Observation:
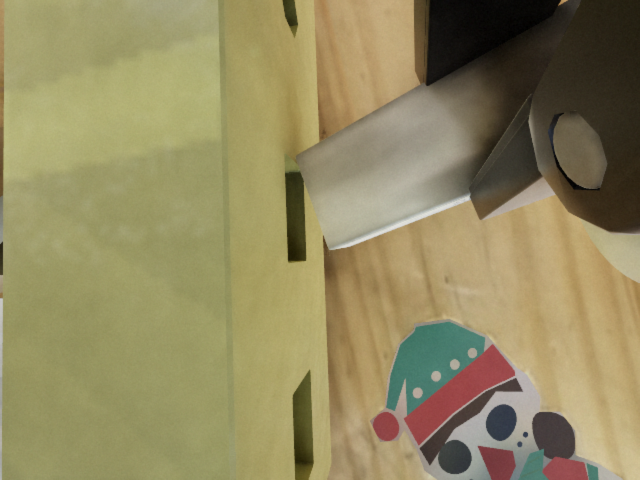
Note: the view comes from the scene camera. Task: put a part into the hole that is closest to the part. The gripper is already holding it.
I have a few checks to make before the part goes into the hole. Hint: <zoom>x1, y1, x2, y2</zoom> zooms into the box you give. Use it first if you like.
<zoom>230, 0, 620, 390</zoom>
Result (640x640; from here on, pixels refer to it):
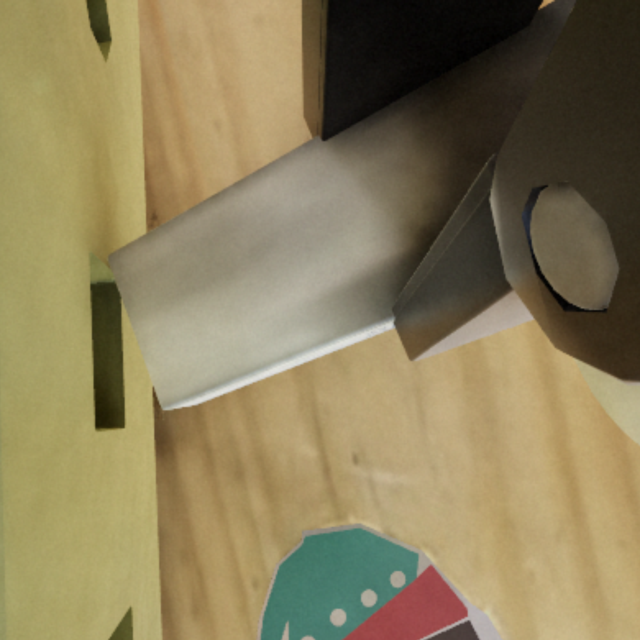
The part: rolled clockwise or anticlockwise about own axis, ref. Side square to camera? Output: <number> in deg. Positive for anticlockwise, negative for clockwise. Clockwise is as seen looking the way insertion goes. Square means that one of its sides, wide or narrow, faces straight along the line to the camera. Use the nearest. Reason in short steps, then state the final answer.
Across its leading end, its midline runs from (127, 264) to (179, 408)
Square to the camera, that would run from (119, 263) to (185, 405)
So it's rolled about 13° clockwise
Final answer: -13
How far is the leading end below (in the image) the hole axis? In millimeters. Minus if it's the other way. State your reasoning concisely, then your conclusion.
Leading end at (152, 335), hole at (109, 347)
Gap along the axis ≈ 6.8 mm
Pushed straight in, it lands at (111, 338)
Its miss has a component of 8.6 px toward the top of the picture
Scale that way ≈ 6.31 px/mm
Offset = 8.6 / 6.31 = 1.4 mm
Final answer: -1.4
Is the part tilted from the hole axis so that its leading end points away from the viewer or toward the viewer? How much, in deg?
away, 10 degrees
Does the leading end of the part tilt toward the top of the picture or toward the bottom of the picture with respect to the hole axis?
down
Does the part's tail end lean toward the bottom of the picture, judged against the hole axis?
no
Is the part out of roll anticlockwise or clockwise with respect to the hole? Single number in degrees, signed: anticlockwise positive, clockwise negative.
2
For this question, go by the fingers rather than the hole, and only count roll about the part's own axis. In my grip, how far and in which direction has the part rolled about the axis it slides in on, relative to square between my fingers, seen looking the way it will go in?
4° counterclockwise
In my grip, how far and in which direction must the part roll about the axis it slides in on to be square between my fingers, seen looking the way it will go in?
4° clockwise
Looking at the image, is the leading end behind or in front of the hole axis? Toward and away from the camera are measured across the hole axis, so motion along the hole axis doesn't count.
behind
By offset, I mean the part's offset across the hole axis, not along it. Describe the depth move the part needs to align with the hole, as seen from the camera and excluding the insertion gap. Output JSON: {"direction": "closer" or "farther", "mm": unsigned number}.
{"direction": "closer", "mm": 1.7}
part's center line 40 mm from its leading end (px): (423, 208)
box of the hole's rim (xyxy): [89, 249, 125, 432]
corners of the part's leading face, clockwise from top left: (104, 255), (146, 273), (195, 405), (161, 412)
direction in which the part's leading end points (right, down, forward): [-0.85, 0.35, 0.40]
